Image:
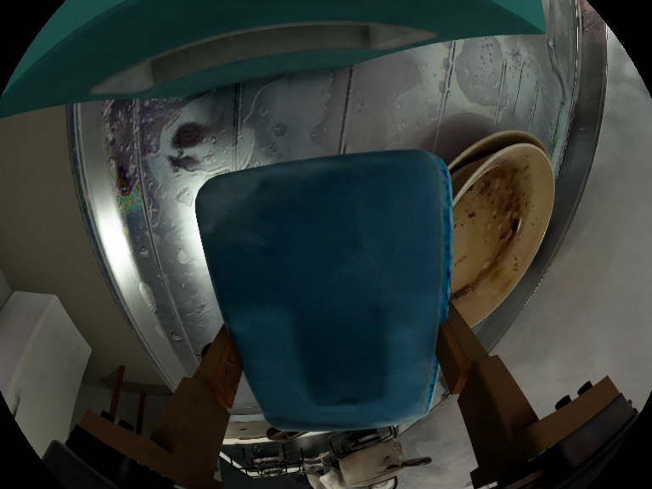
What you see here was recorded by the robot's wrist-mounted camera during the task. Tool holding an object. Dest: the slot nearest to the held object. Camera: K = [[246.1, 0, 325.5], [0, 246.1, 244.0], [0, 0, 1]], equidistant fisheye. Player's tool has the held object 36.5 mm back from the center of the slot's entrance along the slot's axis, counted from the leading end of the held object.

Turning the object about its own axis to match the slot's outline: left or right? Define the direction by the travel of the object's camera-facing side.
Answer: right

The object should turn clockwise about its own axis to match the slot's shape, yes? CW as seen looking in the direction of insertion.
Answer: yes

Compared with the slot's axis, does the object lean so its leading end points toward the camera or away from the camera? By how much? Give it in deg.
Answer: away, 19 degrees

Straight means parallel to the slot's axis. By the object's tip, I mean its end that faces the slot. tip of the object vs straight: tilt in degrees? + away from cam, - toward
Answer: +19°

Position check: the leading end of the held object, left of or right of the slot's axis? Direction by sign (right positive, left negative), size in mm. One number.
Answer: 10.4

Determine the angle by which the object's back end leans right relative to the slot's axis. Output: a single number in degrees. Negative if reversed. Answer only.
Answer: -1

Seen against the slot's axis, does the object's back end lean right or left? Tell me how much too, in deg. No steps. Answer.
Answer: left, 1 degree

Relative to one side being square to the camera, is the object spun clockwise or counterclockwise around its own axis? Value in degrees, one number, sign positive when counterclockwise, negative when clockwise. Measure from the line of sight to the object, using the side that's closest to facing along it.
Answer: 4

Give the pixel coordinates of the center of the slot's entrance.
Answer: x=263, y=44

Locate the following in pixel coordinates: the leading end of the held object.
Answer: x=316, y=159

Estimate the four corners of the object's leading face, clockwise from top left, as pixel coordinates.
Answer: x=199, y=178, x=437, y=146, x=410, y=154, x=232, y=177

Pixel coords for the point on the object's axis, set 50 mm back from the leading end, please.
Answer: x=335, y=311

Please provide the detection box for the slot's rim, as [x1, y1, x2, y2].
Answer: [110, 31, 416, 84]

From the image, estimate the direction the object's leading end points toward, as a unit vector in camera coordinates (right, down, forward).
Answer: [-0.12, -0.96, -0.26]

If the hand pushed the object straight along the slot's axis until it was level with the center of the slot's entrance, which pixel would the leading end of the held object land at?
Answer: x=301, y=37

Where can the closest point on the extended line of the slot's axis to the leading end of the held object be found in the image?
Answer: x=282, y=164
